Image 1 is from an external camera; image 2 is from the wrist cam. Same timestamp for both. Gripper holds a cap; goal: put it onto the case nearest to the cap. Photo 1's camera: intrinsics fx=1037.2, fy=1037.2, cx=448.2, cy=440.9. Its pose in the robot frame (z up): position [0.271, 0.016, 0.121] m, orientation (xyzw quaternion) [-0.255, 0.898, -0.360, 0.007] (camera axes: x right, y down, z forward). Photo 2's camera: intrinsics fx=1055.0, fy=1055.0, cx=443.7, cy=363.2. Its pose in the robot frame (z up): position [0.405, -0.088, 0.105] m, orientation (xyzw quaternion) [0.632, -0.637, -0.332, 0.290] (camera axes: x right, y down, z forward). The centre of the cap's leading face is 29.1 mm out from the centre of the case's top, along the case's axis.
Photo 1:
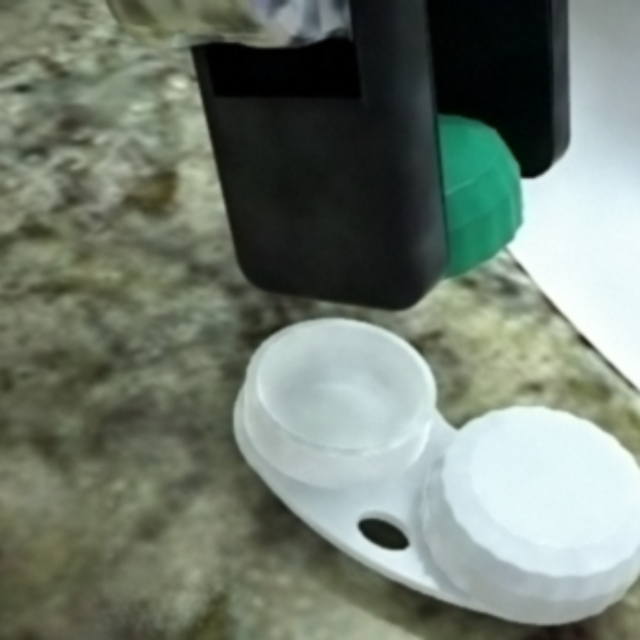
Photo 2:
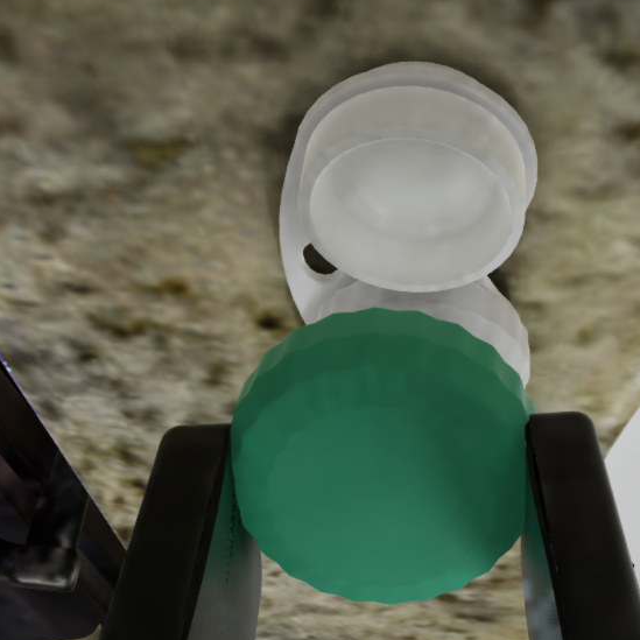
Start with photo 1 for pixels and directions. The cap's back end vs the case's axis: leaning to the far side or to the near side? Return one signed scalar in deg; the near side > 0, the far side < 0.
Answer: -11.7
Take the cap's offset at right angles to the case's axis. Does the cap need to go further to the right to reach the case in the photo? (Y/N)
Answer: N
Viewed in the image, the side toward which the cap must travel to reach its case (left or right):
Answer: Left
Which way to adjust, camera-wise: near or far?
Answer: Far.
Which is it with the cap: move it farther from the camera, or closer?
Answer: Move it farther from the camera, 2.3 mm.
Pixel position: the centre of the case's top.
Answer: [342, 382]
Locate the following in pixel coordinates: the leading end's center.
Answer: [391, 232]
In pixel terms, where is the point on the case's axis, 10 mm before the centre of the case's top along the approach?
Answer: [349, 331]
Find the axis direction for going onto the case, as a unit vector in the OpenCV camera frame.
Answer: [-0.17, 0.65, 0.74]
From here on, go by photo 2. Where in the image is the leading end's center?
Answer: [387, 441]
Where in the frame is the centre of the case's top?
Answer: [410, 217]
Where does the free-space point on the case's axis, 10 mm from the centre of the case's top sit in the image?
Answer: [404, 280]
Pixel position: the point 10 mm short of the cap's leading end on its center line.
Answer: [379, 500]
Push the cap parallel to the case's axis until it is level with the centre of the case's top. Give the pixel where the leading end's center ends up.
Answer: [407, 241]
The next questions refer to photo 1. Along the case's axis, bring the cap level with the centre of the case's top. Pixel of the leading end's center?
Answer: [364, 397]
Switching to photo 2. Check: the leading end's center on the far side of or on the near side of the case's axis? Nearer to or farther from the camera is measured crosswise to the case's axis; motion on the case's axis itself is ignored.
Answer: Far side
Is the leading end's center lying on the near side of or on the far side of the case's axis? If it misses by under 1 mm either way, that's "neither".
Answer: Far side
